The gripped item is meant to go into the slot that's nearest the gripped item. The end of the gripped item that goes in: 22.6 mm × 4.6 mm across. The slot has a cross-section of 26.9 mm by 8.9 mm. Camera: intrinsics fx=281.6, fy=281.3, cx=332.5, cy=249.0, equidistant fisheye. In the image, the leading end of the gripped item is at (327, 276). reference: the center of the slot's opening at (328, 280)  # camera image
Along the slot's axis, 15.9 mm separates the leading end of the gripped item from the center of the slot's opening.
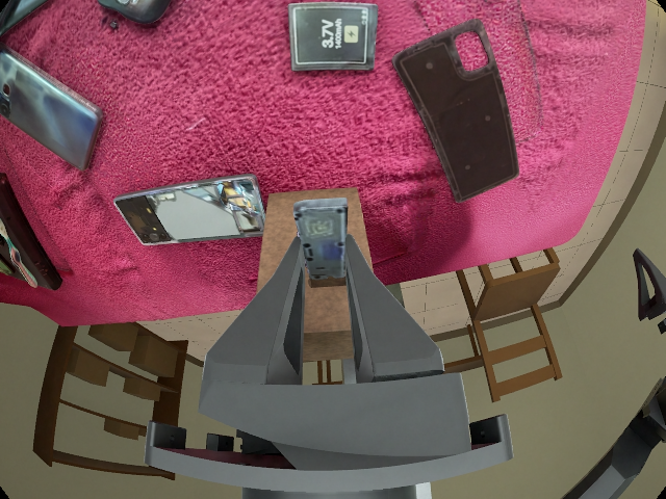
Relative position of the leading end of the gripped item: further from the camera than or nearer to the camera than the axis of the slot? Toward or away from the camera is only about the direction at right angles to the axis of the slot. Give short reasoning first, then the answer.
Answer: Leading end at (327, 276), slot at (328, 280)
Gap along the axis ≈ 15.9 mm
Pushed straight in, it lands at (328, 289)
Its miss has a component of 8.9 px nearer to the camera
Scale that way ≈ 1.32 px/mm
Offset = 8.9 / 1.32 = 6.7 mm
Answer: Nearer
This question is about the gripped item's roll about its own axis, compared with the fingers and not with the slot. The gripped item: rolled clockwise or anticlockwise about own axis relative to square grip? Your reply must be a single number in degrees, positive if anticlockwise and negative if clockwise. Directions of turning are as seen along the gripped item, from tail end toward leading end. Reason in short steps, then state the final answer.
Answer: Across its leading end, its midline runs from (311, 276) to (342, 275)
Square in the fingers, that would run from (311, 276) to (342, 275)
So it's rolled about 0°
Answer: 0
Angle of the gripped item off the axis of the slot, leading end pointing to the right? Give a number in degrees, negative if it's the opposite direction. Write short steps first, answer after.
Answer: Leading end at (327, 276)
50 mm back along its center line: (321, 226)
If it were straight, that would be at (322, 215)
The difference has a component of 2.0 px to the left
At about 2.24 px/mm, that's 2.0 / 2.24 = 0.9 mm
Its tail end leans asin(0.9 / 50) = 1° that way, so its leading end points to the right
Answer: 1
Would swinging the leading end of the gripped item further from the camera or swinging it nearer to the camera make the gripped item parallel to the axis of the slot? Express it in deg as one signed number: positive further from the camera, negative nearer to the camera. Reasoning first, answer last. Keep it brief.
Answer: If it were straight, the gripped item would be seen about 34° from end-on
It's seen about 26° from end-on
Its tail end leans 34 - 26 = 8° nearer to the camera, so its leading end points further from the camera
Answer: -8
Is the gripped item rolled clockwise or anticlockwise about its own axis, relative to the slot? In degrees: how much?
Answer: Clockwise, 2°
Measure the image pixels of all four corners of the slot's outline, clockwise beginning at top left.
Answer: (307, 276), (348, 273), (349, 285), (308, 288)
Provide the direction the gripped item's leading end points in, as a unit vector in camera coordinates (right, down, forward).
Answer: [0.04, 0.51, 0.86]
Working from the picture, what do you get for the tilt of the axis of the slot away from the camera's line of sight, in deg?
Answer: 33°
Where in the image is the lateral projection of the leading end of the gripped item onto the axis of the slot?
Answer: (327, 266)
